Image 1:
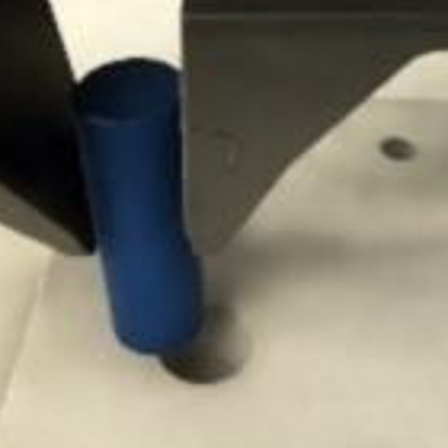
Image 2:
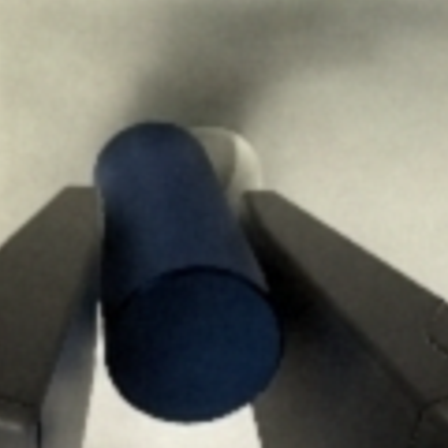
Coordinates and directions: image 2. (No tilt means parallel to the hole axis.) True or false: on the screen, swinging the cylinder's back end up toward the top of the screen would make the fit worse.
False

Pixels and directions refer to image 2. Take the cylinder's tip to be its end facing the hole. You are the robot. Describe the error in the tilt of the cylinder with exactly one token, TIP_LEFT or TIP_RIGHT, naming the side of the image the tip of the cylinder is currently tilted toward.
TIP_RIGHT

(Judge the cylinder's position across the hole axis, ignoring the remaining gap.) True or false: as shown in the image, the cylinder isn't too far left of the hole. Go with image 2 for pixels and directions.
False

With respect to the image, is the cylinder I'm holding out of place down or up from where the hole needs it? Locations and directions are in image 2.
up
